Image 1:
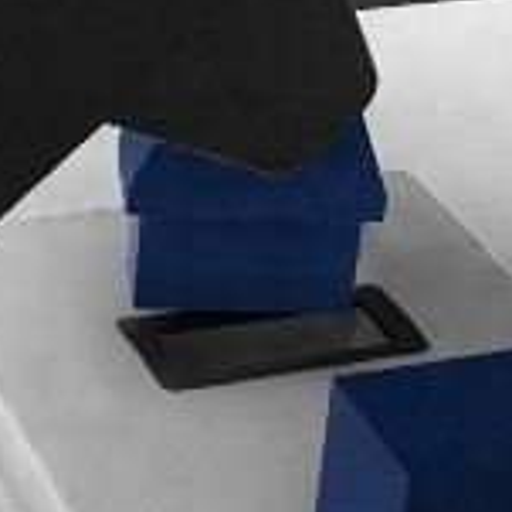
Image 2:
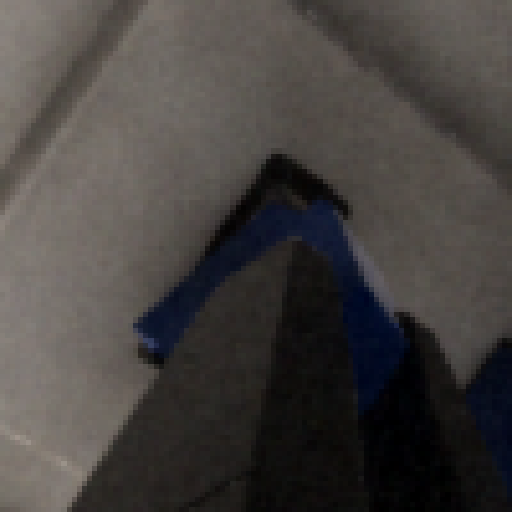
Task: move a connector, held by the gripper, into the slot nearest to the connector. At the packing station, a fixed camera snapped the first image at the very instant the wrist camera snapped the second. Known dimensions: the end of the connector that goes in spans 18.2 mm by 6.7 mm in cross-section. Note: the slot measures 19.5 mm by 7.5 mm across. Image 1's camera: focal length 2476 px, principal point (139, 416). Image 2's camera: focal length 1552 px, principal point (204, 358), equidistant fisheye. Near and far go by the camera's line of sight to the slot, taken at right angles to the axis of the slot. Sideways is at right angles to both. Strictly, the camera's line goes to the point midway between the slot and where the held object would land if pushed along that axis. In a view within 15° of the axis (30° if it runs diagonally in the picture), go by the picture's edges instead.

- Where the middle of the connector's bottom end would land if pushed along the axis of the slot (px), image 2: (210, 281)
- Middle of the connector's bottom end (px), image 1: (237, 291)
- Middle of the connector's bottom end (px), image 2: (221, 287)
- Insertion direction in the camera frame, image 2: [-0.40, -0.29, 0.87]
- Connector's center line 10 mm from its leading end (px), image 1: (249, 184)
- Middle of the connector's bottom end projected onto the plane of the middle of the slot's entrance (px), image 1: (234, 318)
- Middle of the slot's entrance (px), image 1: (275, 335)
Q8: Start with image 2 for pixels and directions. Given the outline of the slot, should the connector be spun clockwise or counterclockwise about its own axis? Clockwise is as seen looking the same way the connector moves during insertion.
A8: Counterclockwise
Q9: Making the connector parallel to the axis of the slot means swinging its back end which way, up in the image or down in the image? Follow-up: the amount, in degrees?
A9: Down, 1.0°
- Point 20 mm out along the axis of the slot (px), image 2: (345, 334)
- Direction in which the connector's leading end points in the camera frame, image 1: [-0.08, 0.84, 0.54]
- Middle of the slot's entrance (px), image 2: (248, 279)
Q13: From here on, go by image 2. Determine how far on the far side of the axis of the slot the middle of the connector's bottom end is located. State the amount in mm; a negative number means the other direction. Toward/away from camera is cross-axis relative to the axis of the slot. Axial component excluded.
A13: -3.6
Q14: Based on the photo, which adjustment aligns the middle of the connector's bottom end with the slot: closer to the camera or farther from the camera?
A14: Farther
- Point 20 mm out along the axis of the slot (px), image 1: (299, 119)
